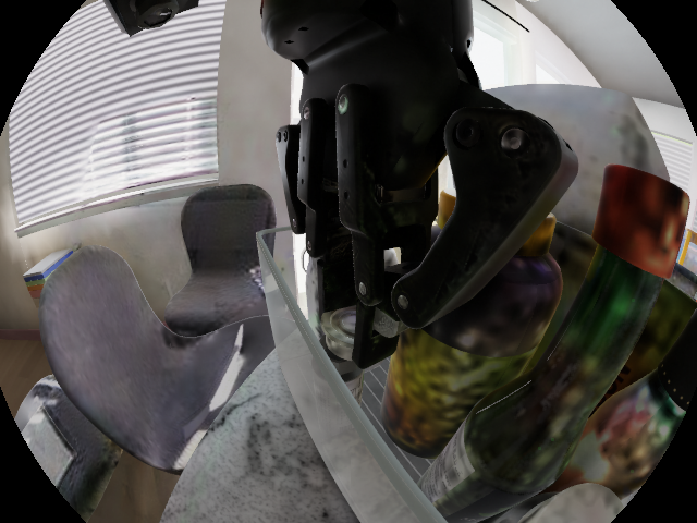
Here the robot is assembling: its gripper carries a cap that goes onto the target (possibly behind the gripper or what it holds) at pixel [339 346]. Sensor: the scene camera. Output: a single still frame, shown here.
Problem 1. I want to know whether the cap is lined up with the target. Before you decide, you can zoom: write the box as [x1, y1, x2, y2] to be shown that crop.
[270, 270, 400, 400]
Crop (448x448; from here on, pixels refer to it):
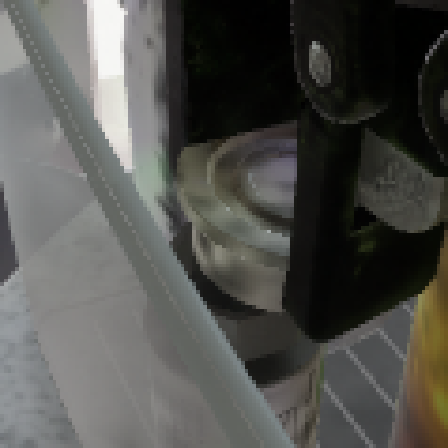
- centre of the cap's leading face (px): (289, 249)
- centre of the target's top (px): (238, 262)
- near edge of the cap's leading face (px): (291, 317)
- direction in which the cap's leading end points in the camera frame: [-0.15, 0.92, 0.37]
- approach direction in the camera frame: [-0.02, 0.91, 0.42]
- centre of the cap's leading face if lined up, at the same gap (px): (238, 252)
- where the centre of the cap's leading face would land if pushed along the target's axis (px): (289, 260)
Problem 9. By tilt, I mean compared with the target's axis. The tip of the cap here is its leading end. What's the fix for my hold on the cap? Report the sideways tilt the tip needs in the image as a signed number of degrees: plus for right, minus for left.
7°
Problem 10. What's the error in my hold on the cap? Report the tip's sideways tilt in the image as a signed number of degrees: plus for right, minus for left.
-7°
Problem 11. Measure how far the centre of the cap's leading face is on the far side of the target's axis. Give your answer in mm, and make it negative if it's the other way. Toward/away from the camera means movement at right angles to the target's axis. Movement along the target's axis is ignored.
0.8
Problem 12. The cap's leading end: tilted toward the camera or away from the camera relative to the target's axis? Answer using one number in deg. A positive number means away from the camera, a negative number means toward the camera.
-3
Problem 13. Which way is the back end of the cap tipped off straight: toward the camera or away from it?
The back end is tipped away from the camera.
